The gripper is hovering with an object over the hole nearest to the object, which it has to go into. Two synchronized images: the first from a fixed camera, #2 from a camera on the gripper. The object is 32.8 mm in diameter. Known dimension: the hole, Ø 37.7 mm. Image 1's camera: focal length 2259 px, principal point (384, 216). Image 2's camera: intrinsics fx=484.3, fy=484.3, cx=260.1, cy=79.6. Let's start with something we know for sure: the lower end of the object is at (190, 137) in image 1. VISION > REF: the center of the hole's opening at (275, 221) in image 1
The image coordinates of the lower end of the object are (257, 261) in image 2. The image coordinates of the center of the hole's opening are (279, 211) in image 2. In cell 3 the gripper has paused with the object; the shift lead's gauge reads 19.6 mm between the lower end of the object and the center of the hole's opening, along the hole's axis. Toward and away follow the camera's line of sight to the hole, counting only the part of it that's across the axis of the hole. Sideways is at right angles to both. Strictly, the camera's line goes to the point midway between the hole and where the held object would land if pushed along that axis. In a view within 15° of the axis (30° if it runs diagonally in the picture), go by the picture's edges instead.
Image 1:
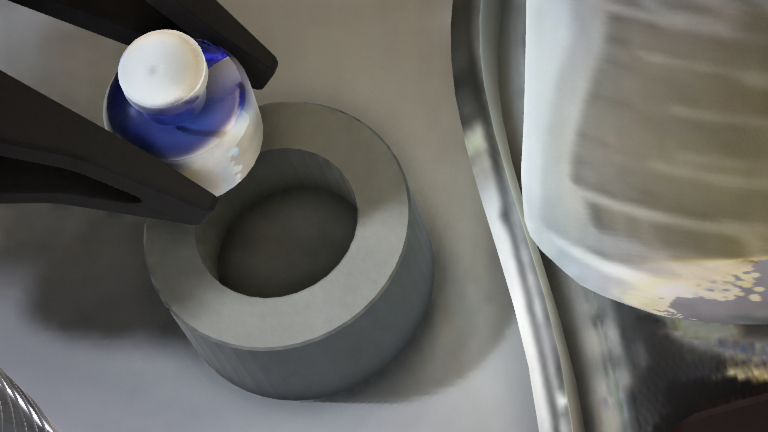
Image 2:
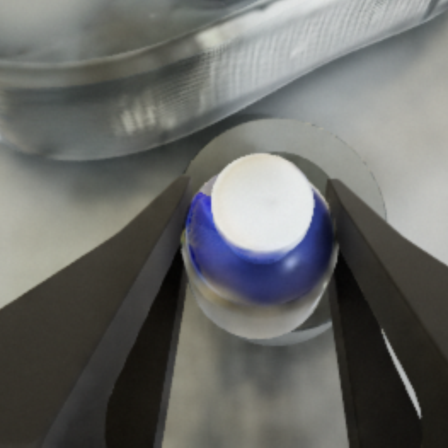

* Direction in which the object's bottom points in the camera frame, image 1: [0.12, 0.39, 0.91]
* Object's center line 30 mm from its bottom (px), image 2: (264, 206)
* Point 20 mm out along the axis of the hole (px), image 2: (285, 184)
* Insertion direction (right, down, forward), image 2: [-0.03, 0.56, 0.83]
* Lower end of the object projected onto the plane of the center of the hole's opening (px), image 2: (255, 279)
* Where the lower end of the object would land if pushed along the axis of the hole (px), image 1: (213, 175)
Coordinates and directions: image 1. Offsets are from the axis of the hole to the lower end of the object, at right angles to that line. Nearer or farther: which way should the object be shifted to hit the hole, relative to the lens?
Nearer
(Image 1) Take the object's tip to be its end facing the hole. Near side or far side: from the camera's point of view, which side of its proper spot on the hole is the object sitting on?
Far side
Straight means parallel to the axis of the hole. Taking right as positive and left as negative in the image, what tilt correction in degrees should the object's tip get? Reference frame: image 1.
2°
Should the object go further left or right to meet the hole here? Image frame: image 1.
right
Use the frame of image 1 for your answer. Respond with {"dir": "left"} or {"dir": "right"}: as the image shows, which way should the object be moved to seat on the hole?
{"dir": "right"}
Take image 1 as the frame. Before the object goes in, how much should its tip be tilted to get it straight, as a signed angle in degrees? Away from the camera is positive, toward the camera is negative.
-4°
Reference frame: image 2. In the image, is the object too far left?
Yes
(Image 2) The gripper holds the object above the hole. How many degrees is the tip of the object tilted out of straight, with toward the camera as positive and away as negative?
+5°
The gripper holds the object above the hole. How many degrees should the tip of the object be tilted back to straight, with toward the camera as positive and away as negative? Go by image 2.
-5°
